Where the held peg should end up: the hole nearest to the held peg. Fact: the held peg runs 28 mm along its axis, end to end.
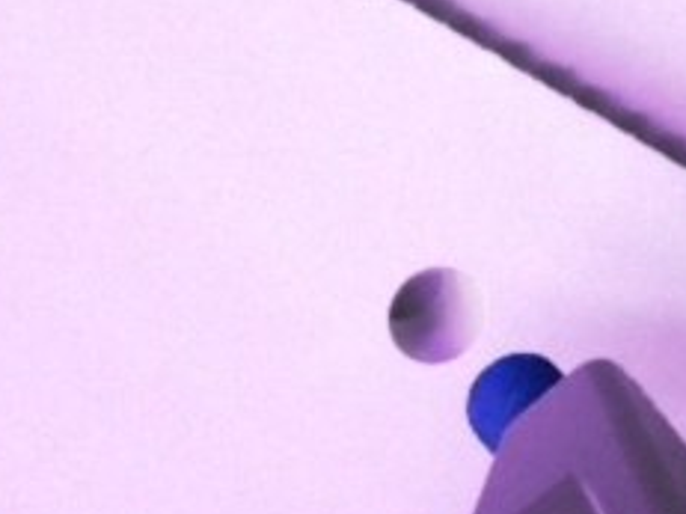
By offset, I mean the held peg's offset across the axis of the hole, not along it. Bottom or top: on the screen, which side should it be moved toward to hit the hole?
bottom
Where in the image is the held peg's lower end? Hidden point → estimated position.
[514, 399]
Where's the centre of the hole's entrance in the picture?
[438, 315]
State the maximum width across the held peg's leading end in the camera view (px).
106 px
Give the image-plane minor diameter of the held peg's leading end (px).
93 px
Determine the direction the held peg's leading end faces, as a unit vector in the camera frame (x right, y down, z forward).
[-0.34, -0.17, 0.93]
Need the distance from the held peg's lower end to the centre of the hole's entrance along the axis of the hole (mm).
26.3 mm
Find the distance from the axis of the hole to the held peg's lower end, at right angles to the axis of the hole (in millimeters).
2.0 mm
